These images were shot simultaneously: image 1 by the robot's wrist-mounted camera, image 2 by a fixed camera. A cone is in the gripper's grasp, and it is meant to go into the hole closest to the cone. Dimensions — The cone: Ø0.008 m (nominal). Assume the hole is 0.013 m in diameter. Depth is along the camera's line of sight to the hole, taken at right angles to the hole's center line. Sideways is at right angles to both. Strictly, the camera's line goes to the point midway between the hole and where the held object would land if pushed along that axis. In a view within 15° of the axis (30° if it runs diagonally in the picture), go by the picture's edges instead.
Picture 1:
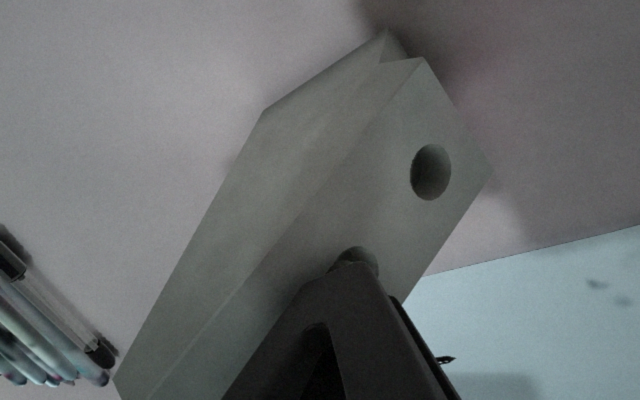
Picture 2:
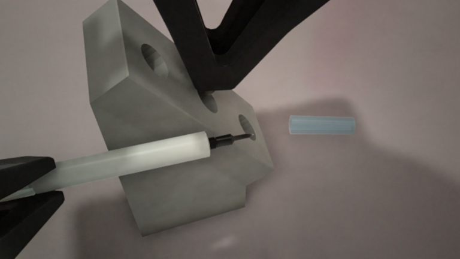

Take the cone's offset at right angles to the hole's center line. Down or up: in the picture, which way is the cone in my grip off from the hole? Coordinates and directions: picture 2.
up
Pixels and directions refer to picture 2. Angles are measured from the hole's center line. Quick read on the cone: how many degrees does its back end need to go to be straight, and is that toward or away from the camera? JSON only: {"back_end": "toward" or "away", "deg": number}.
{"back_end": "away", "deg": 8}
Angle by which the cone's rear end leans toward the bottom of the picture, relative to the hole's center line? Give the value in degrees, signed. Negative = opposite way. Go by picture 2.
-7
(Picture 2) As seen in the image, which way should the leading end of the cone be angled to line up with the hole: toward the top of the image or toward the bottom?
top
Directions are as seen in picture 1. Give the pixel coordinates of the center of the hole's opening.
(354, 276)
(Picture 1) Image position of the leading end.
(340, 278)
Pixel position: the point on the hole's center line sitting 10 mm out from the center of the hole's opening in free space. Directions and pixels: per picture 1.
(385, 289)
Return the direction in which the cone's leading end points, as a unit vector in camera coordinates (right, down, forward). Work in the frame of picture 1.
[-0.42, -0.26, 0.87]
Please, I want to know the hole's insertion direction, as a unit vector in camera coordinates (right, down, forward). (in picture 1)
[-0.54, -0.13, 0.83]
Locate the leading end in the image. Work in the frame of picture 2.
(203, 87)
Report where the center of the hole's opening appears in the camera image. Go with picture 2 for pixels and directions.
(207, 98)
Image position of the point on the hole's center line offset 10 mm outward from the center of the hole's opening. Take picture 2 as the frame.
(228, 84)
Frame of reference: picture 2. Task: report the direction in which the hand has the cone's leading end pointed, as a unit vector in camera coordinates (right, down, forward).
[-0.69, 0.54, 0.47]
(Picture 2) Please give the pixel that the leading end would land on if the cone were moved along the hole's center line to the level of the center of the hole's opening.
(201, 88)
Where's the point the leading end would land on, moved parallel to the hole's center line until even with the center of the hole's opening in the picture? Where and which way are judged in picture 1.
(337, 276)
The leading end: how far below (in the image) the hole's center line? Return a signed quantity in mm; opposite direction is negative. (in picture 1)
1.5
